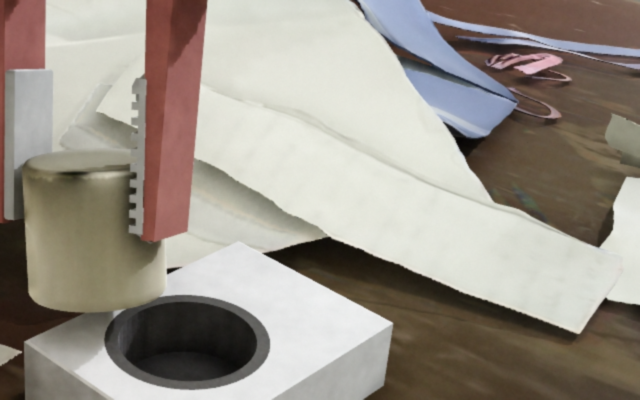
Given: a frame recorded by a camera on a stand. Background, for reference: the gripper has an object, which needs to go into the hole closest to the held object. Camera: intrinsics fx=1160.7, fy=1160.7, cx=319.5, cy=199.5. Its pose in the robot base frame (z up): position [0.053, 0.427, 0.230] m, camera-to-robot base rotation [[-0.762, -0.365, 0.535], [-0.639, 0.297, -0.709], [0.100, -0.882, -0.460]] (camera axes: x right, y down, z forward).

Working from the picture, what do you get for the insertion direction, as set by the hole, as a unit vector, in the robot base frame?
[0.00, 0.00, -1.00]
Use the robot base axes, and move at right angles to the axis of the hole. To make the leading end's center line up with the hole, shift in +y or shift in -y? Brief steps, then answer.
Move right ≈ 25.2 mm, along [-0.69, -0.73, 0.00]
Move away from the camera ≈ -8.7 mm, along [0.73, -0.69, 0.00]
y: 25.2 × -0.73 + -8.7 × -0.69 = -12.4 mm
Final answer: -y
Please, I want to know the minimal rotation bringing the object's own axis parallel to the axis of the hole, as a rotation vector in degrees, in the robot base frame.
[-7, -13, 0]
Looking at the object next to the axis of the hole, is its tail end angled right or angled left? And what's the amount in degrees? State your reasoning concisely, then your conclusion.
Leading end at (98, 292)
30 mm back along its center line: (94, 187)
If it were straight, that would be at (100, 197)
The difference has a component of 6.9 px left
At about 3.76 px/mm, that's 6.9 / 3.76 = 1.8 mm
Its tail end leans asin(1.8 / 30) = 3° that way, so its leading end points right
Final answer: Left, 3°
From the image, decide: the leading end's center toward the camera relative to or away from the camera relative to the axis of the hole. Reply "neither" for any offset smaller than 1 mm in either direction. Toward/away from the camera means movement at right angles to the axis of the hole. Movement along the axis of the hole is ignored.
Away
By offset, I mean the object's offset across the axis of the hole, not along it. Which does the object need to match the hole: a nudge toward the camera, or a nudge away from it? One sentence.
It needs a nudge toward the camera.
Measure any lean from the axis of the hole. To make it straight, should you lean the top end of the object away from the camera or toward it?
toward
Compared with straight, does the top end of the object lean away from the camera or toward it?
away
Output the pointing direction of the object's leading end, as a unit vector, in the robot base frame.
[-0.22, 0.13, -0.97]
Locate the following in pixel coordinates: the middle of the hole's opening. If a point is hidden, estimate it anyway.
(188, 339)
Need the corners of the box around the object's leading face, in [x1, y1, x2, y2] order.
[28, 272, 166, 314]
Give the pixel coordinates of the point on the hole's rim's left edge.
(118, 338)
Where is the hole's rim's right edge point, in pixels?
(257, 340)
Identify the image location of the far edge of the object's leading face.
(102, 272)
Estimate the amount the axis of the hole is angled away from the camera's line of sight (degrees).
55°
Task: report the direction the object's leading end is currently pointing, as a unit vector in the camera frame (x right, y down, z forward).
[-0.01, 0.97, 0.24]
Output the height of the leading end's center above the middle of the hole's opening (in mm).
9.3 mm
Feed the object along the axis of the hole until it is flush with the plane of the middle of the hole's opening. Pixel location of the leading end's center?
(98, 320)
